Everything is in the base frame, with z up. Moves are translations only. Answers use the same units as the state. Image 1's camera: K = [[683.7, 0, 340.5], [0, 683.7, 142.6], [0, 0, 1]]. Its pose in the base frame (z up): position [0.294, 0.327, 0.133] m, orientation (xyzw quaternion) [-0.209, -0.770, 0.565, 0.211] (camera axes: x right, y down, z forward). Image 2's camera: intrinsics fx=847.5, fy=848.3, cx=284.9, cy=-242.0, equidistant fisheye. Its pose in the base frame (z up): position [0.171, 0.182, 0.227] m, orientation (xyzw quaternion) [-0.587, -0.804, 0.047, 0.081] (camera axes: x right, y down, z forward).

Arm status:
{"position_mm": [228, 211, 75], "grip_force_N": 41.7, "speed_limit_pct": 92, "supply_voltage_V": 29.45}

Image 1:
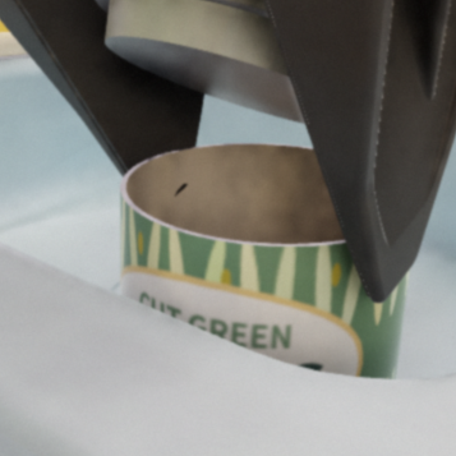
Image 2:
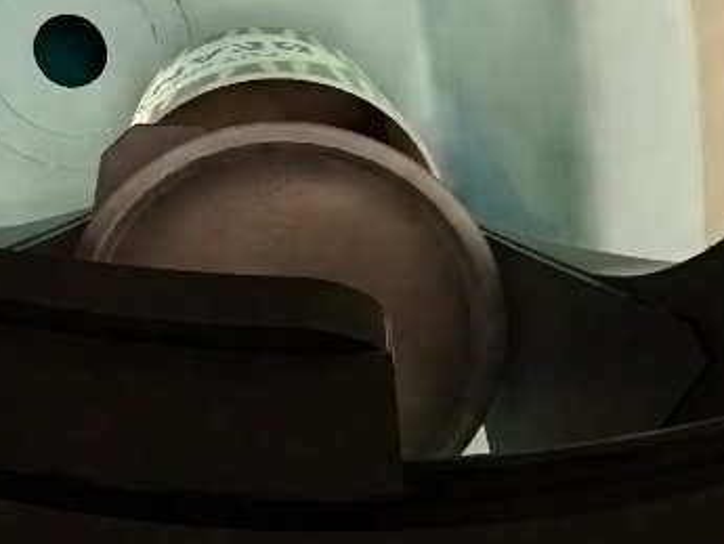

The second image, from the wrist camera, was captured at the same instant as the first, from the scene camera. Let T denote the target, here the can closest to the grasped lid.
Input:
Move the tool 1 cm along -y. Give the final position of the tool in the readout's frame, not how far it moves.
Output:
[228, 201, 75]

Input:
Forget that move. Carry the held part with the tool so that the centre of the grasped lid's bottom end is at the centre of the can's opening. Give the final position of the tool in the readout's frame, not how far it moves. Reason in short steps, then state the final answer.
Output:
Now at [228, 211, 75]
Move by [-7, -2, -21]
x: 228 - 7 = 221
y: 211 - 2 = 209
z: 75 - 21 = 54
Answer: [221, 209, 54]
